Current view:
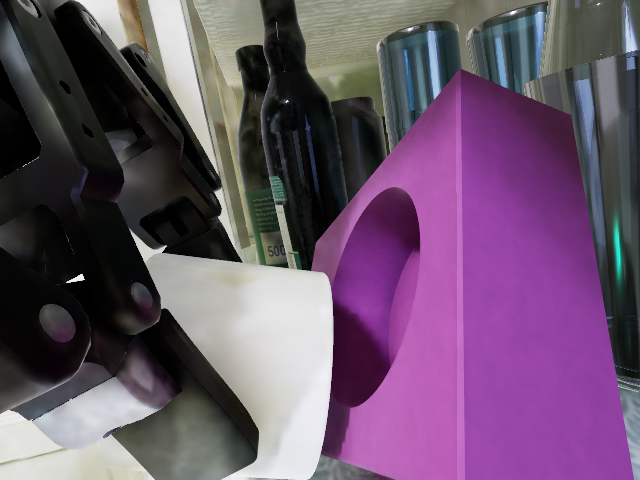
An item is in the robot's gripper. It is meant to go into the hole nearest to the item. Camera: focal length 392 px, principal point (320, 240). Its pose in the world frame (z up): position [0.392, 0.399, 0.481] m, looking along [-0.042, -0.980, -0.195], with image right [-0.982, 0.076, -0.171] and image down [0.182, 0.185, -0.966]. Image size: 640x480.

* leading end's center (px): (316, 368)
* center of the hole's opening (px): (362, 291)
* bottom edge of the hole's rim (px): (339, 404)
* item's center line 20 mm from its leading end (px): (248, 362)
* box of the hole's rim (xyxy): [324, 187, 420, 407]
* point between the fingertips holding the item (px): (242, 385)
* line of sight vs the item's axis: 82 degrees
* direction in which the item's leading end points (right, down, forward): [0.98, 0.13, 0.12]
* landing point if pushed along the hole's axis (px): (330, 371)
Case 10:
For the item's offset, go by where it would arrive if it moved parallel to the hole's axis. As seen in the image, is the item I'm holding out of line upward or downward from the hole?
downward
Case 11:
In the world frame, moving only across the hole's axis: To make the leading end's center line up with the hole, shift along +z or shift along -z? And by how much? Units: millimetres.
24 mm +z
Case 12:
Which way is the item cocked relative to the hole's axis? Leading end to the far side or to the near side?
near side
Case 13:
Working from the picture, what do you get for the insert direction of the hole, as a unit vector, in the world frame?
[-0.88, -0.10, -0.46]
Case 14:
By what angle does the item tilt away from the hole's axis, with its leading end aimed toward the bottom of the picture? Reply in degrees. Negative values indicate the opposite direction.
-7
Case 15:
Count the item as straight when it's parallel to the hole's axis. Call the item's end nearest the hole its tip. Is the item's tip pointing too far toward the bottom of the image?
No
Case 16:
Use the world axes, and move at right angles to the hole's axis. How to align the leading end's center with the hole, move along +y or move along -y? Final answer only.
+y
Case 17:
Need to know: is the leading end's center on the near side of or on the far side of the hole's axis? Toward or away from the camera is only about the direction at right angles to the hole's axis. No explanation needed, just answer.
far side
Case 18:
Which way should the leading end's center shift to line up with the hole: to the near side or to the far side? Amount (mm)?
13 mm to the near side
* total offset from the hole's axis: 28 mm
